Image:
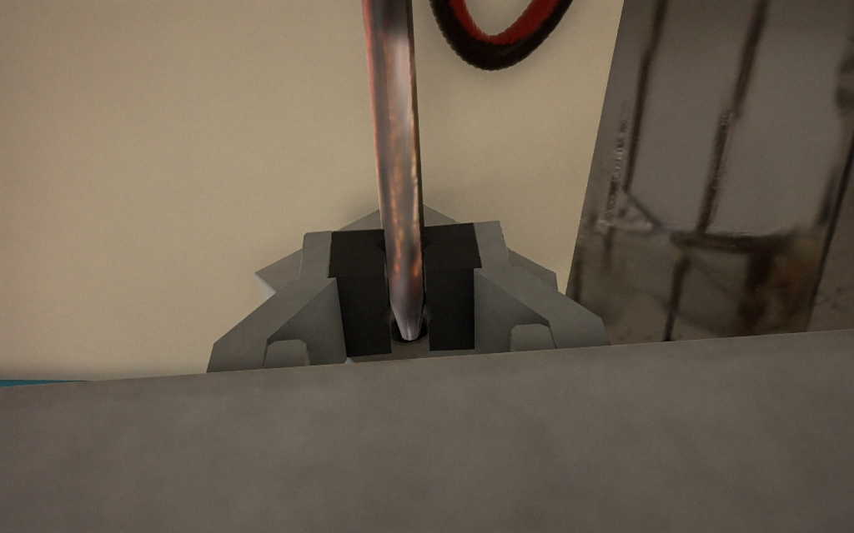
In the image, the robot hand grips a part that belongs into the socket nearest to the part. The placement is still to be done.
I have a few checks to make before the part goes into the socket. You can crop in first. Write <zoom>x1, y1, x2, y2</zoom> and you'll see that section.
<zoom>310, 130, 590, 410</zoom>
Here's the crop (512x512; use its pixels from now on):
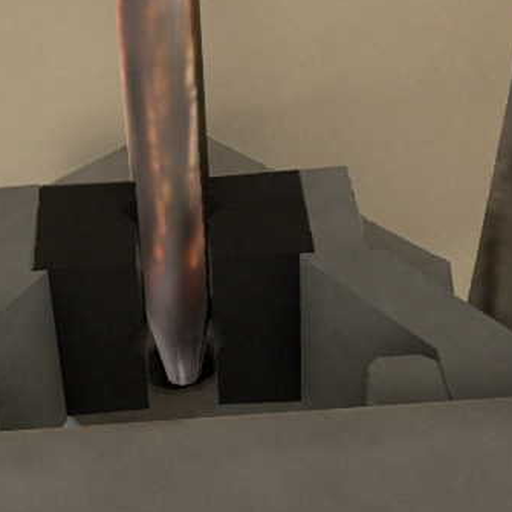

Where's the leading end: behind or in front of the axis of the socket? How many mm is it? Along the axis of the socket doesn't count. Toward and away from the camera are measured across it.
in front, 9.7 mm

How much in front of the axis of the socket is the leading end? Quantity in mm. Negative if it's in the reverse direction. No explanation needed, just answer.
9.7

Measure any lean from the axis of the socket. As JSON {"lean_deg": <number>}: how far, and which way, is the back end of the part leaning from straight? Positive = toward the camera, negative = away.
{"lean_deg": -3}

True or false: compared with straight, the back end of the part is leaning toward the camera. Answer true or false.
false

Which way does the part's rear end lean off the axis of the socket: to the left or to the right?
right

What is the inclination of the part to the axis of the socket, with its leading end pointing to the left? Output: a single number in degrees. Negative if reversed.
9
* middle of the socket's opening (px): [181, 363]
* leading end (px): [183, 375]
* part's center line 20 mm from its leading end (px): [171, 211]
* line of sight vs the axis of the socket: 54°
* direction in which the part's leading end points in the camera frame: [0.05, 0.88, 0.47]
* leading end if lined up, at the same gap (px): [171, 326]
